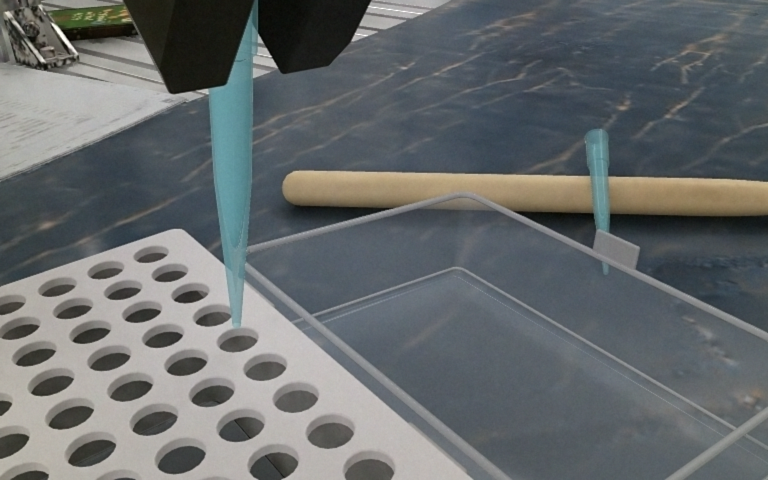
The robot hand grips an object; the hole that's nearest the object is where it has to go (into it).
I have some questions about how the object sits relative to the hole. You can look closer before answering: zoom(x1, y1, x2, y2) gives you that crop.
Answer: zoom(150, 180, 360, 390)
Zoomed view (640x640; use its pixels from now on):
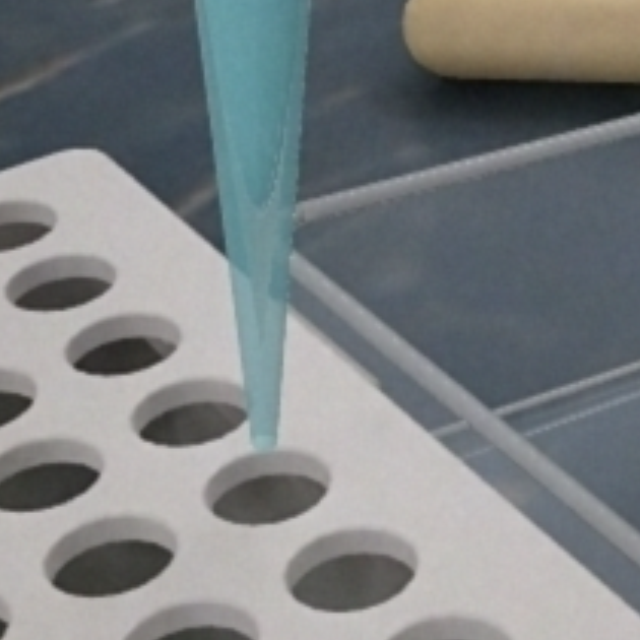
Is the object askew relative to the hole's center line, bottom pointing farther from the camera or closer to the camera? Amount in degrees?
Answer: Farther, 4 degrees
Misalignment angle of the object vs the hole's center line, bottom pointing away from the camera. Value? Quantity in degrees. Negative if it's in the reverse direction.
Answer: 4
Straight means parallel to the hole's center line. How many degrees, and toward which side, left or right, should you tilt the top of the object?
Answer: 6 degrees, left
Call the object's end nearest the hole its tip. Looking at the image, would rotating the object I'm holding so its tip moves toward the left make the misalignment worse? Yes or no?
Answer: Yes
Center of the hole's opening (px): (267, 485)
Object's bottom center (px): (264, 442)
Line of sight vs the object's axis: 51 degrees
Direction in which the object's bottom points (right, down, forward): [-0.08, 0.84, 0.53]
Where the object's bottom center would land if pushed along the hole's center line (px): (270, 482)
